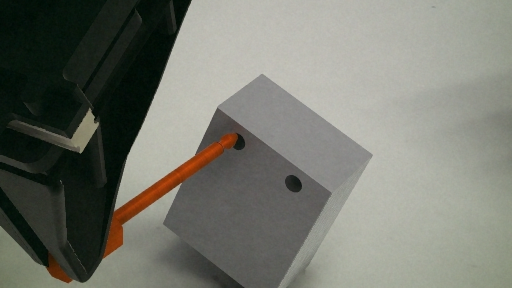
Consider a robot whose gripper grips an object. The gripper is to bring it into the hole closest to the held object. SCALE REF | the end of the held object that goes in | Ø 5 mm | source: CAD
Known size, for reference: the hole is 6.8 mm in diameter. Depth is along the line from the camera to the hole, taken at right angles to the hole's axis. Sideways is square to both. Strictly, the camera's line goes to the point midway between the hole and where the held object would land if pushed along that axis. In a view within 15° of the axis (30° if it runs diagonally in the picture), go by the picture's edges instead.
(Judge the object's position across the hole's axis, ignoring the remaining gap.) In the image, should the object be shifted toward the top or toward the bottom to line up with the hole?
Toward the bottom
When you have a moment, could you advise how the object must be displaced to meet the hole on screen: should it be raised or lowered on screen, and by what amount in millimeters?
Lowered, 1.8 mm
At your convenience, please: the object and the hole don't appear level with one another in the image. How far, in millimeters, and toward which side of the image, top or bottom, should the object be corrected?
Toward the bottom, 1.8 mm
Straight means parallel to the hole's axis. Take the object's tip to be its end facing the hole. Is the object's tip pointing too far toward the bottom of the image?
Yes
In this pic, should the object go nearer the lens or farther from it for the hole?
Farther
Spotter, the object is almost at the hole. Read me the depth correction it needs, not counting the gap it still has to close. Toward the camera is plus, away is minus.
-2.6 mm
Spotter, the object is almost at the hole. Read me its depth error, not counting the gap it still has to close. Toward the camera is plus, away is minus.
+2.6 mm
